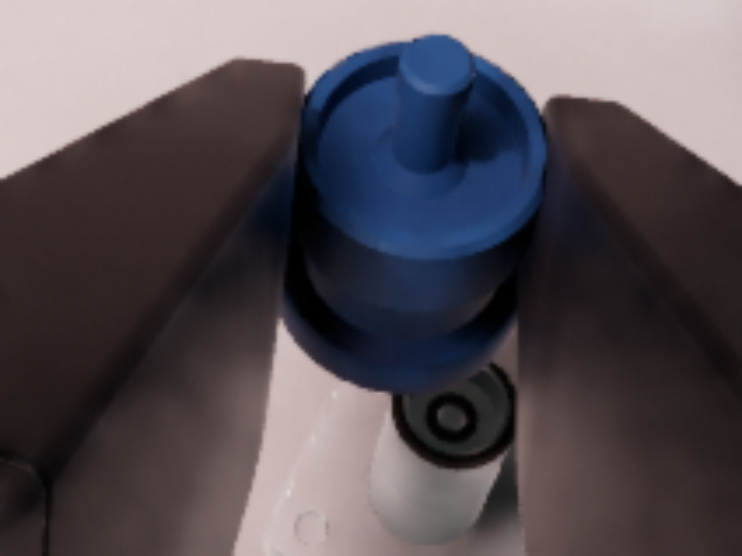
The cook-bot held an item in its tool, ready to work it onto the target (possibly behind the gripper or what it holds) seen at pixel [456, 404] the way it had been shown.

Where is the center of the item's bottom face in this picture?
[397, 282]
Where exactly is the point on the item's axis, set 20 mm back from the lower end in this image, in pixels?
[434, 83]
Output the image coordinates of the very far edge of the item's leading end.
[431, 181]
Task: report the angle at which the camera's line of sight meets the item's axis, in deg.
29.2°
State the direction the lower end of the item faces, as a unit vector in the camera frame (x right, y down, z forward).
[-0.05, 0.60, 0.80]
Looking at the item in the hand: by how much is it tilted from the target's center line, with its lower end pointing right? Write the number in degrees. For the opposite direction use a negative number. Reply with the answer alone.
+2.1
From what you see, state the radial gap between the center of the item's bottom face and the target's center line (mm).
5.7 mm
